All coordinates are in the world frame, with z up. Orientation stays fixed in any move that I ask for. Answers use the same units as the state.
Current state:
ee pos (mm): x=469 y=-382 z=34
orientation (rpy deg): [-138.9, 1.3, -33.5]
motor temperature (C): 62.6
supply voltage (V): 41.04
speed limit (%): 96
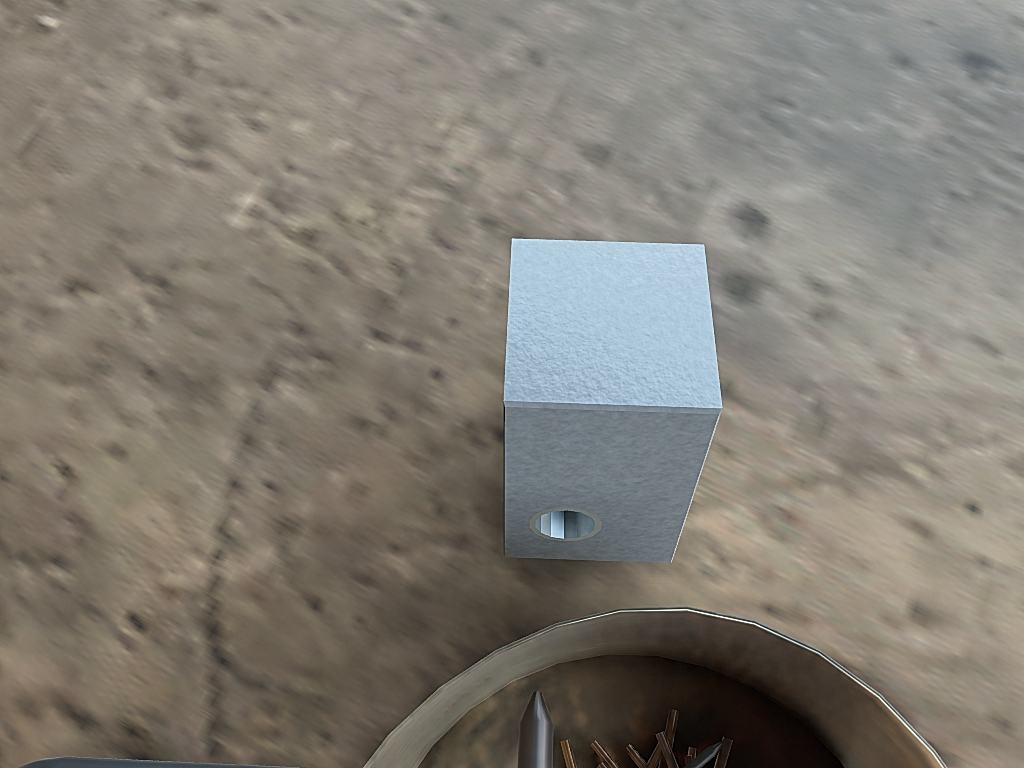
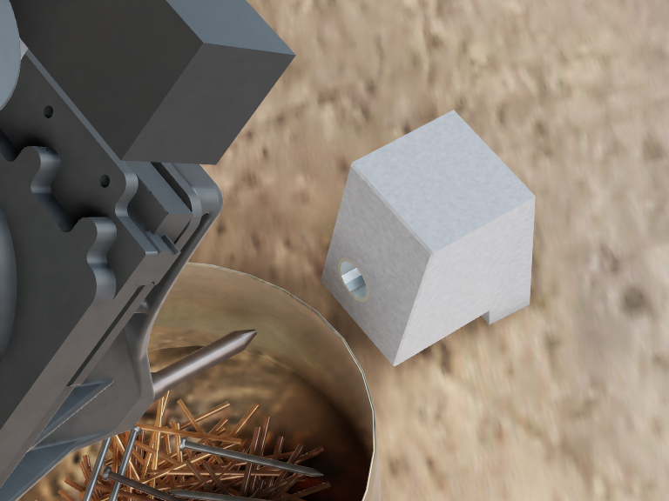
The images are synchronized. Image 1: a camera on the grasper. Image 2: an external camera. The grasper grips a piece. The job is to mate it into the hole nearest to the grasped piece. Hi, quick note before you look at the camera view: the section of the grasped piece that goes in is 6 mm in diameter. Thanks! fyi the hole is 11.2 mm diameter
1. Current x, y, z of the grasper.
x=469 y=-382 z=34
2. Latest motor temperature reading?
62.6 C
